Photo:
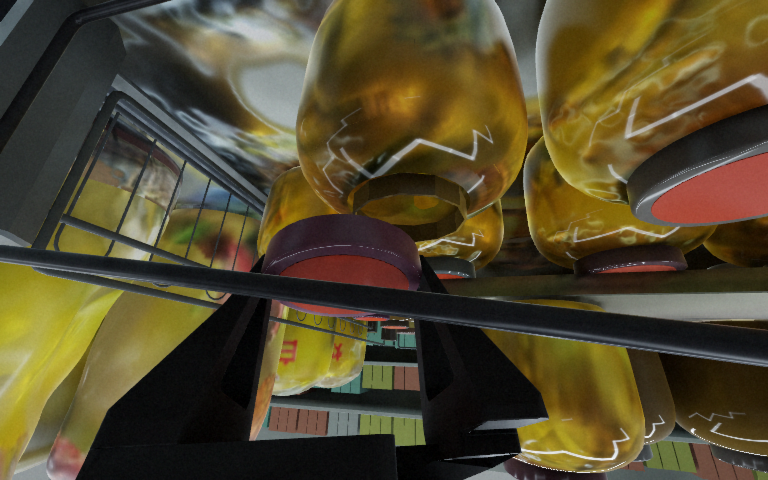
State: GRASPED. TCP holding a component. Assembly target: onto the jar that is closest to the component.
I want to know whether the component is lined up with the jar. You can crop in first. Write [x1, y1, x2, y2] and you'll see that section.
[150, 0, 530, 380]
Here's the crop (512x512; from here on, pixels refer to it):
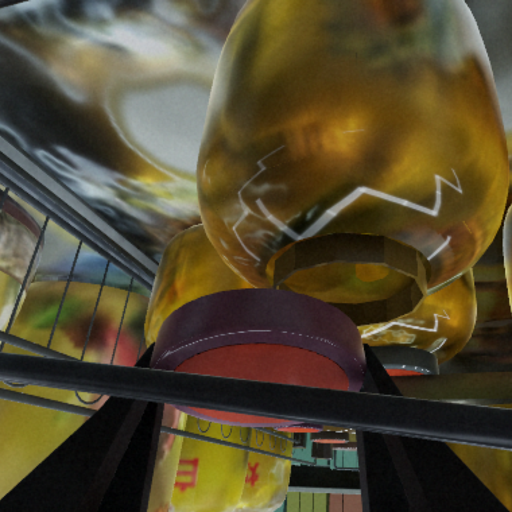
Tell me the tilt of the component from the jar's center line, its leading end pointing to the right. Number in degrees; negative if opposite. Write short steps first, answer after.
Leading end at (262, 352)
10 mm back along its center line: (262, 377)
If it were straight, that would be at (260, 379)
The difference has a component of 2.2 px to the right
At about 2.86 px/mm, that's 2.2 / 2.86 = 0.8 mm
Its rear end leans asin(0.8 / 10) = 5° that way, so its leading end points to the left
So: -5
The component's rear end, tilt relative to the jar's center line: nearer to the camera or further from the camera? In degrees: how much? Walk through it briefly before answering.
Leading end at (262, 352)
10 mm back along its center line: (262, 377)
If it were straight, that would be at (260, 379)
The difference has a component of 1.7 px nearer to the camera
At about 0.74 px/mm, that's 1.7 / 0.74 = 2.3 mm
Its rear end leans asin(2.3 / 10) = 13° that way, so its leading end points further from the camera
So: 13° nearer
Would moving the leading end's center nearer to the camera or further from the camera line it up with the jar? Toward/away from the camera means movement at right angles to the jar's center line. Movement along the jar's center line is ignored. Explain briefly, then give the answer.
Leading end at (262, 352), jar at (348, 299)
Gap along the axis ≈ 26.4 mm
Pushed straight on, it lands at (268, 287)
Its miss has a component of 8.4 px nearer to the camera
Scale that way ≈ 1.11 px/mm
Offset = 8.4 / 1.11 = 7.6 mm
So: Further
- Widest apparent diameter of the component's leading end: 205 px
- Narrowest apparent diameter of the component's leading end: 107 px
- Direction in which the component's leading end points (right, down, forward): [-0.05, -0.81, 0.58]
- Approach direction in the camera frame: [0.03, -0.93, 0.37]
